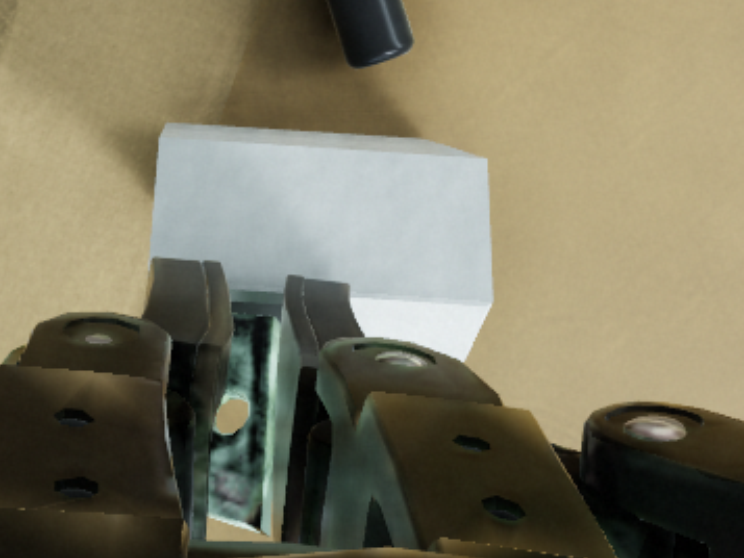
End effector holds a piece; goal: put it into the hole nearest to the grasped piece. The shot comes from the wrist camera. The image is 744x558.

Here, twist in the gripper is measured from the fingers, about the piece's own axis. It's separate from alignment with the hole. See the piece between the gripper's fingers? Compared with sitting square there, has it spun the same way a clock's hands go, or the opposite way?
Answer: It has spun the opposite way to a clock's hands, by 21°.

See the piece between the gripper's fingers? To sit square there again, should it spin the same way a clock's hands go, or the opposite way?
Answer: It should spin the same way as a clock's hands, by 21°.

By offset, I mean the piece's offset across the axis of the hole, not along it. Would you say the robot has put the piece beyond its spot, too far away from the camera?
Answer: No

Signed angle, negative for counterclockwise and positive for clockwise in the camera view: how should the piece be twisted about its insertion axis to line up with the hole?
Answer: 20°

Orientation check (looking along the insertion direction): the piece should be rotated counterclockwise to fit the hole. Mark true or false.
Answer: False
